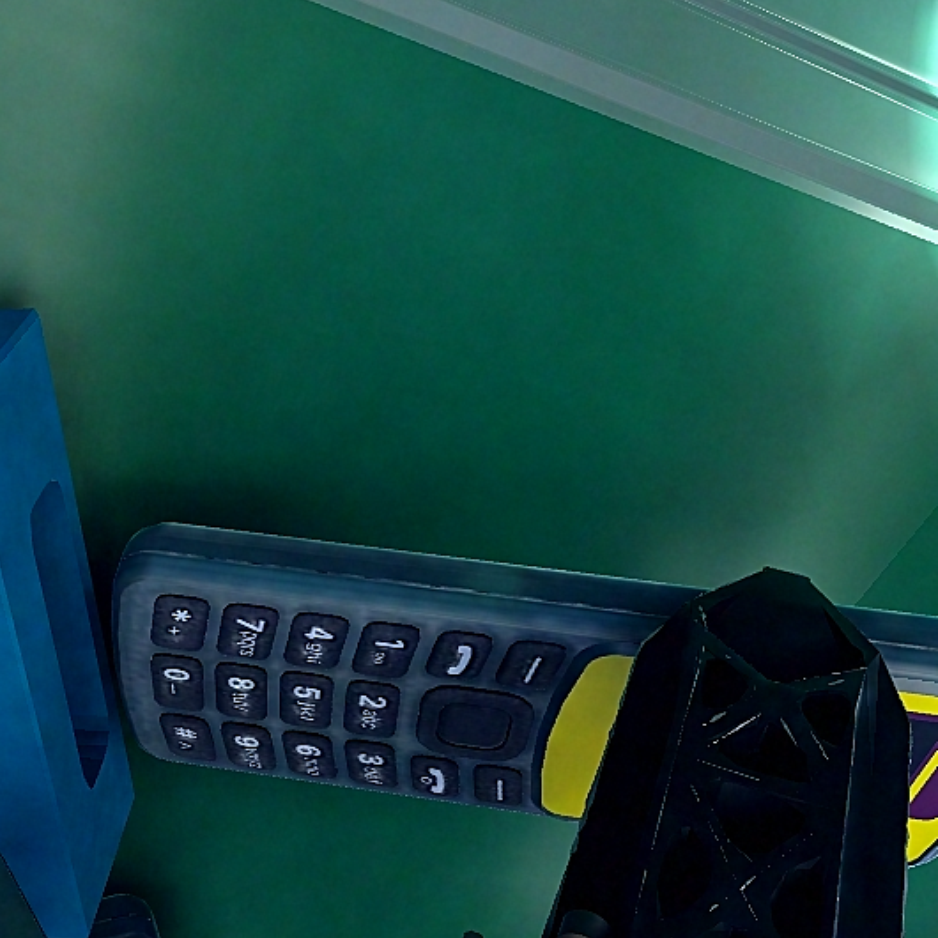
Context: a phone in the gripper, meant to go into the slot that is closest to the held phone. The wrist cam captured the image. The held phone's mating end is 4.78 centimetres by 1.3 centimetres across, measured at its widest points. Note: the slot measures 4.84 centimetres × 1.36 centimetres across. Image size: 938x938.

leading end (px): [119, 642]
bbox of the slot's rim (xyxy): [31, 481, 108, 785]
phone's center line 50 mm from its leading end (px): [454, 688]
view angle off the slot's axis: 71°
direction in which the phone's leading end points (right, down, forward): [-0.99, -0.11, 0.12]
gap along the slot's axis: 3.2 mm
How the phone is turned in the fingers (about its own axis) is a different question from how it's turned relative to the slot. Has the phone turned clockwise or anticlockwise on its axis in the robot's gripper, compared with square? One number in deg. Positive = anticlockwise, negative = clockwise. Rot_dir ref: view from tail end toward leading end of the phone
+11
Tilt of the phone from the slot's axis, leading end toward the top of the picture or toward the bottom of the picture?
up
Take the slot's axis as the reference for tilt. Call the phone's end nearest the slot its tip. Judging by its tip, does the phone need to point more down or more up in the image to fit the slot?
down
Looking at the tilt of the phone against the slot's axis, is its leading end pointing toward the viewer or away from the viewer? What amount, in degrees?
toward, 5°
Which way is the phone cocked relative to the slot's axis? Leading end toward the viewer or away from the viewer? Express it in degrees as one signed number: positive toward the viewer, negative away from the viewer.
+5
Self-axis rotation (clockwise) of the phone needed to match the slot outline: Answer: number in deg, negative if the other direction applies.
+15
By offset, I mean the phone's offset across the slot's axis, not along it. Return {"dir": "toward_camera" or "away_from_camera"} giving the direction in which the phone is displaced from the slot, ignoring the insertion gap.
{"dir": "away_from_camera"}
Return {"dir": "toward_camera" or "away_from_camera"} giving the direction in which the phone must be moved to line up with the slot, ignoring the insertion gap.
{"dir": "toward_camera"}
